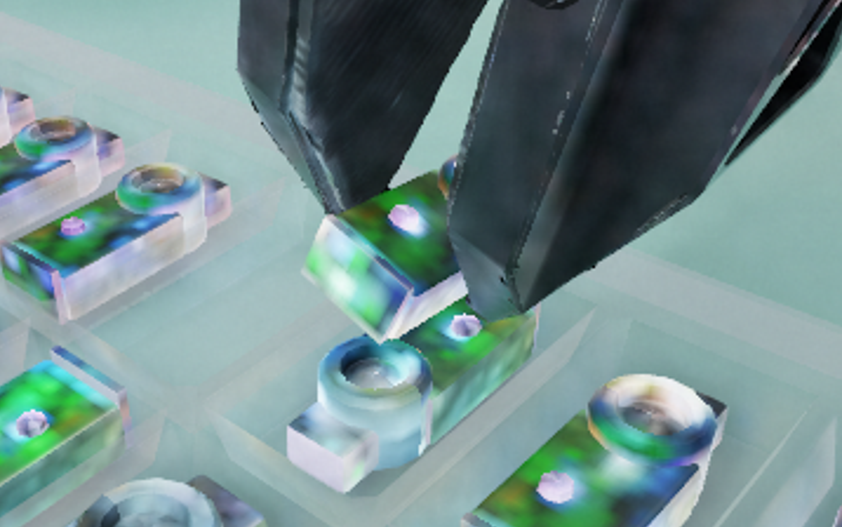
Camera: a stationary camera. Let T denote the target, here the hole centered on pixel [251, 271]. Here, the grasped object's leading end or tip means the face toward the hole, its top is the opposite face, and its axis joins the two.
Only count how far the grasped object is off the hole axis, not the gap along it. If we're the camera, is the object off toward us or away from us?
toward us
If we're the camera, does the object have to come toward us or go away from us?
away from us
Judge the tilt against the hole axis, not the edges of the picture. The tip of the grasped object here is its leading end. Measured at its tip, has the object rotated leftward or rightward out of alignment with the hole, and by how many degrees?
Leftward, 20°
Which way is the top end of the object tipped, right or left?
It's tipped right.
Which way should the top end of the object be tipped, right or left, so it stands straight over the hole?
It should be tipped left.
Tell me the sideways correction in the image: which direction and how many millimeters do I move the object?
Left, 20.7 mm
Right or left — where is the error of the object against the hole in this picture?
Right
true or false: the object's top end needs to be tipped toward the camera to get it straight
false
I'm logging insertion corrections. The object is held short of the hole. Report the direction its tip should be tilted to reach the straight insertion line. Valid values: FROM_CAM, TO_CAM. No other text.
TO_CAM
